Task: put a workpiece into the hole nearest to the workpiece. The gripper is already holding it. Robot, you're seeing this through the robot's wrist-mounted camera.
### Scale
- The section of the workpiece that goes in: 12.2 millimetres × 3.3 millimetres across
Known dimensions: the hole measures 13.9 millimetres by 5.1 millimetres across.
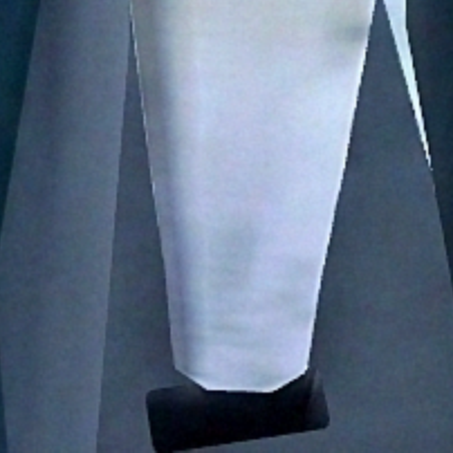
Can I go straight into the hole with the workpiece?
Not yet. Swing the workpiece's tail end 3° right, pivoting on its leading end. Turn it 12° counterclockwise, as seen from its tail end. Shift the workpiece 1.7 mm away from the camera. Then guide it straight in.

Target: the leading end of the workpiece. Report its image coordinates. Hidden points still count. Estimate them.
(240, 374)

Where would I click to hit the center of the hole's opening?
(237, 409)

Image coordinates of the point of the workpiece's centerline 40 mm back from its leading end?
(249, 71)

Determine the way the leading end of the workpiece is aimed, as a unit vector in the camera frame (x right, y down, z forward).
[-0.01, 0.66, 0.75]

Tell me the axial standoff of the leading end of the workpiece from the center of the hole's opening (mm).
10.4 mm

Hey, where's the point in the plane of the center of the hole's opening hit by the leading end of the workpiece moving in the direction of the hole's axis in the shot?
(231, 429)

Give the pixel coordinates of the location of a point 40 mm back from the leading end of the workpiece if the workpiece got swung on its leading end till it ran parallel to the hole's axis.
(288, 82)
